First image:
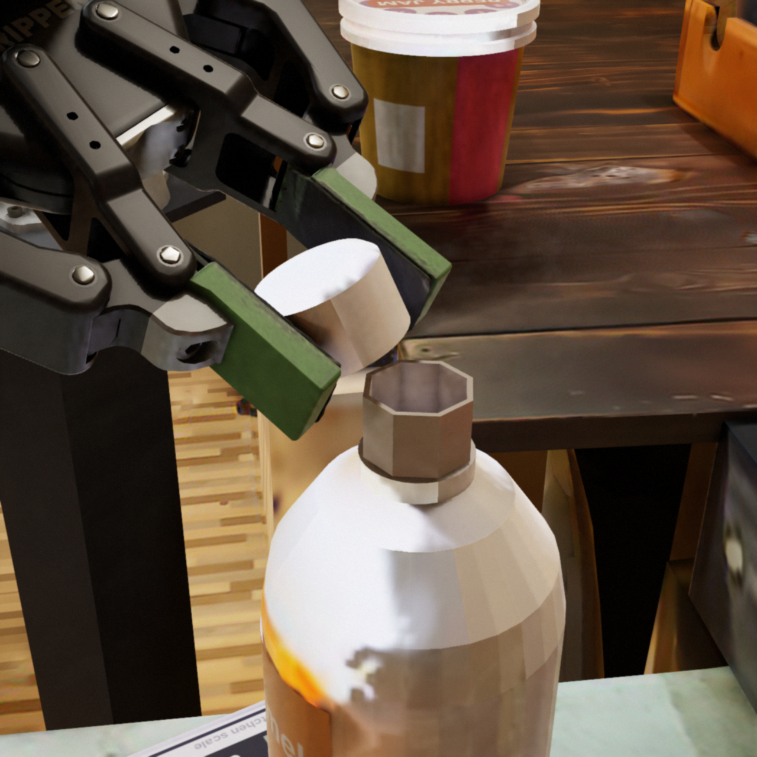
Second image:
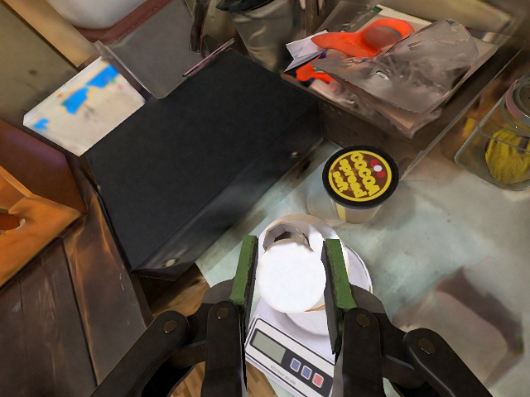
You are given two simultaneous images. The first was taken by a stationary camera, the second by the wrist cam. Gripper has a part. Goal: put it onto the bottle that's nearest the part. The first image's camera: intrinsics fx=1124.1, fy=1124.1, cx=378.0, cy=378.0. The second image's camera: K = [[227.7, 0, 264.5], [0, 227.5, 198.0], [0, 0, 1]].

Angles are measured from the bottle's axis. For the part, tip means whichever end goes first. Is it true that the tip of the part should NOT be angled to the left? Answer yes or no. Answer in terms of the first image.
no

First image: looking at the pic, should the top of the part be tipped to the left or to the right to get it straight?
right

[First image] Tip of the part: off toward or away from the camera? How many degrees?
Toward, 2°

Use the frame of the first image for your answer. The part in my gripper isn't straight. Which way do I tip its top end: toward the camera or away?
Toward the camera.

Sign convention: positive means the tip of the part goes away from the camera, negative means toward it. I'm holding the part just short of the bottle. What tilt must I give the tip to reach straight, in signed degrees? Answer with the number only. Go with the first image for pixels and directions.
2

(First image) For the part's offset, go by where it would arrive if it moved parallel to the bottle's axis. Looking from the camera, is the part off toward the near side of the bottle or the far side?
Far side

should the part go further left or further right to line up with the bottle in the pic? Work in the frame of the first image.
further right

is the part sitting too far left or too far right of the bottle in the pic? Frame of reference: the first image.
too far left

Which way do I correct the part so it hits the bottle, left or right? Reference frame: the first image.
right
